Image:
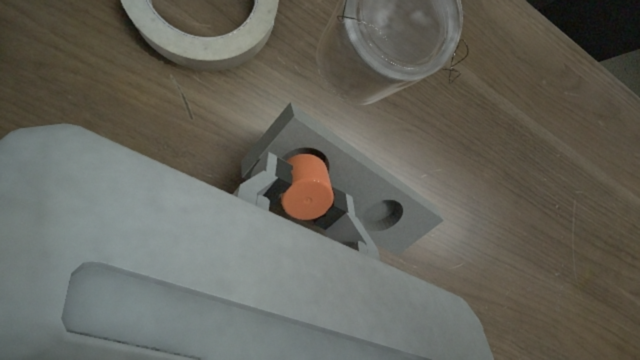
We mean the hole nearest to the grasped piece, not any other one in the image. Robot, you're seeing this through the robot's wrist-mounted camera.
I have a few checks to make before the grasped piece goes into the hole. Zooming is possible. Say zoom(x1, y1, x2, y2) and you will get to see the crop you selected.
zoom(250, 120, 350, 220)
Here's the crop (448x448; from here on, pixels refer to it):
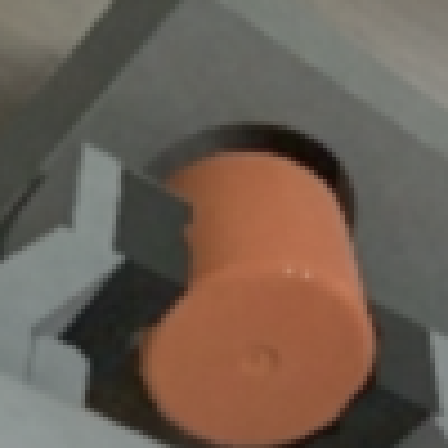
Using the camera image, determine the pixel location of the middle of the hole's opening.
[238, 224]
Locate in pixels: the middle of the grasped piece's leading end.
[241, 243]
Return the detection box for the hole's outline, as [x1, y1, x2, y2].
[118, 123, 355, 316]
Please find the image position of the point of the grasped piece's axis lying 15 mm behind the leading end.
[252, 313]
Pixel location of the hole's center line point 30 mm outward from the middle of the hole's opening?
[279, 384]
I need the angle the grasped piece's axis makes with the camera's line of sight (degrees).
34 deg
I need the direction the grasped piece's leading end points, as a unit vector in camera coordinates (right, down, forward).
[-0.13, -0.57, 0.81]
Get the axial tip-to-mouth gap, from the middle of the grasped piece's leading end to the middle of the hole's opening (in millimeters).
4 mm
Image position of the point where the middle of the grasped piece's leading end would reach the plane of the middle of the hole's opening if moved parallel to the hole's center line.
[236, 223]
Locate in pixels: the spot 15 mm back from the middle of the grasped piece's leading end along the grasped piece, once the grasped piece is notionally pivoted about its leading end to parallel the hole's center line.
[261, 320]
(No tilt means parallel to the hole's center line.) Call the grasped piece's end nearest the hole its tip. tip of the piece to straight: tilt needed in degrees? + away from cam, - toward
-5°
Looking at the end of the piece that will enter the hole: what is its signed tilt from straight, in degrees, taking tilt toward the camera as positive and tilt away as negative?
-5°
